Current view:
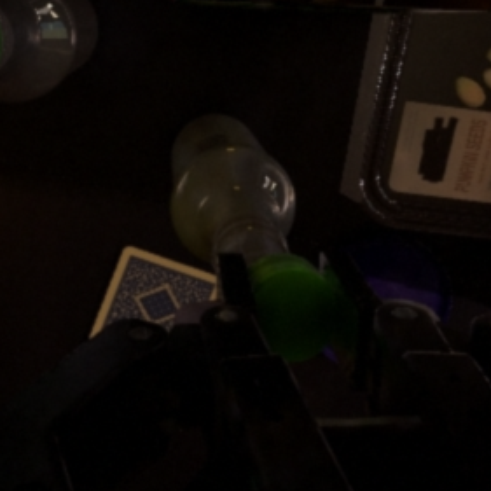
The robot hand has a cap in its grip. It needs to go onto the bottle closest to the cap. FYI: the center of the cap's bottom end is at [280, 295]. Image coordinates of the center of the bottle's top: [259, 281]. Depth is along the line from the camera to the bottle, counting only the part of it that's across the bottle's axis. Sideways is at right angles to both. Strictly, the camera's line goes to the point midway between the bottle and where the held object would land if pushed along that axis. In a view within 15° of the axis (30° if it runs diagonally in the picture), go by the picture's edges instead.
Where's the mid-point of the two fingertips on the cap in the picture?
[278, 281]

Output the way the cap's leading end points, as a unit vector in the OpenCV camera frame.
[-0.03, -0.15, 0.99]

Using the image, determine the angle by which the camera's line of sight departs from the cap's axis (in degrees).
21

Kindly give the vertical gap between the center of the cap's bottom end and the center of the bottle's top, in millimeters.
4.7

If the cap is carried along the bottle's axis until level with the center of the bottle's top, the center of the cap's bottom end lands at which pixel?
[277, 287]

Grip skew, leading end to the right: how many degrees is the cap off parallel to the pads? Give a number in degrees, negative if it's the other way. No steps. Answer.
0

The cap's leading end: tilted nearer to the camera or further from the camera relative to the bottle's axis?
further

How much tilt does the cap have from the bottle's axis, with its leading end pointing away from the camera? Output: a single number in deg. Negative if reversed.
8

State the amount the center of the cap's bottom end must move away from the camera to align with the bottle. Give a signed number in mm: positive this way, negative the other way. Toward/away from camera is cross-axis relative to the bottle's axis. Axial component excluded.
-4.2

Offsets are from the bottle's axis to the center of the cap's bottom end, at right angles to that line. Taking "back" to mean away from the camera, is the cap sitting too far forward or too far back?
too far back
